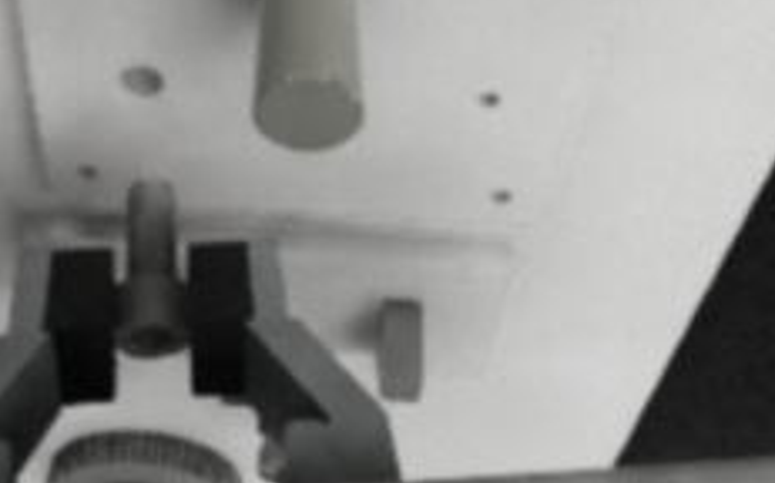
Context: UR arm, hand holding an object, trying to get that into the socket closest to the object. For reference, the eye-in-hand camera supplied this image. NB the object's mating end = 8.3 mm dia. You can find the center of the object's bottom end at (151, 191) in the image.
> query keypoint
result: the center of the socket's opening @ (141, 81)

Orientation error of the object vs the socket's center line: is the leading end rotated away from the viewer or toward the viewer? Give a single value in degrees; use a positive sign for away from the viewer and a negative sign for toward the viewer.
-1
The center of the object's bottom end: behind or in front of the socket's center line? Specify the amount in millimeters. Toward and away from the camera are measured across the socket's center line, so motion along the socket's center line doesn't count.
In front, 2.7 mm
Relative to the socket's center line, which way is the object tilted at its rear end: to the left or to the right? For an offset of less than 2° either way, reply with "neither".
Right
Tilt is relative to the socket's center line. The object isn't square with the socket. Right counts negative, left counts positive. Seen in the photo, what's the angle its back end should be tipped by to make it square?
8°
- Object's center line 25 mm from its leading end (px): (152, 320)
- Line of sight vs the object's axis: 53°
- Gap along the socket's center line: 28.9 mm
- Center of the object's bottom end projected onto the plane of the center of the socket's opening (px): (170, 77)
